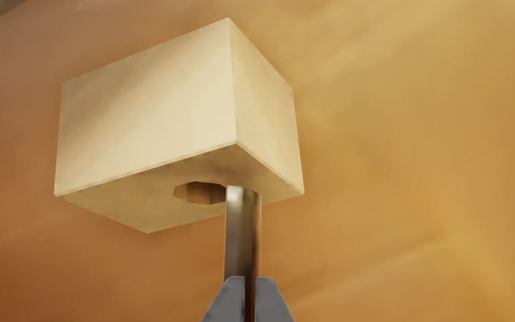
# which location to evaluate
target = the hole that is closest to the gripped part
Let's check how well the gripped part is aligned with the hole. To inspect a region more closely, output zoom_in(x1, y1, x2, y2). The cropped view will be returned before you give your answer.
zoom_in(160, 20, 440, 300)
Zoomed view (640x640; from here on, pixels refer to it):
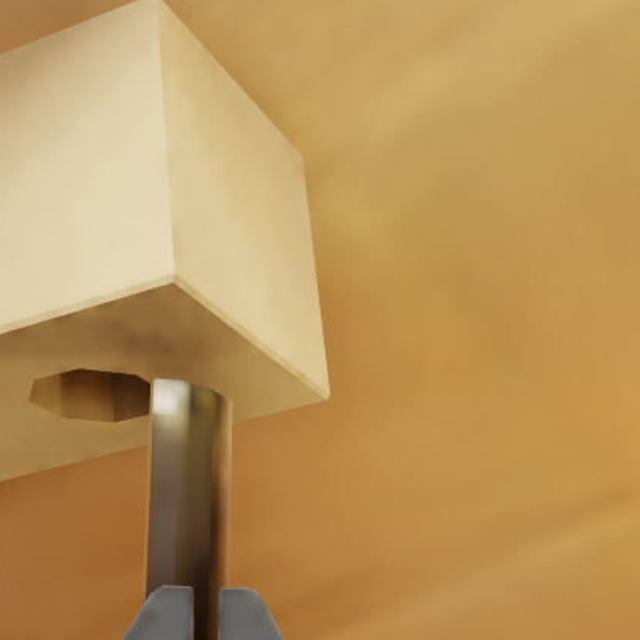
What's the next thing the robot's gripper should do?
Swing the gripped part's back end 5° right and 7° towards the camera, pivoting on its leading end. Move the gripped part 9.0 mm left and 11.2 mm away from the camera. Then guide it straight in.
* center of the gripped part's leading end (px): (191, 387)
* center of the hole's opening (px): (97, 396)
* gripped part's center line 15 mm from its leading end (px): (187, 552)
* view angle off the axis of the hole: 68°
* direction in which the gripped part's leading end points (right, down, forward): [0.02, -0.95, 0.32]
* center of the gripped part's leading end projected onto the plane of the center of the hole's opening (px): (188, 346)
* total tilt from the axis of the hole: 8°
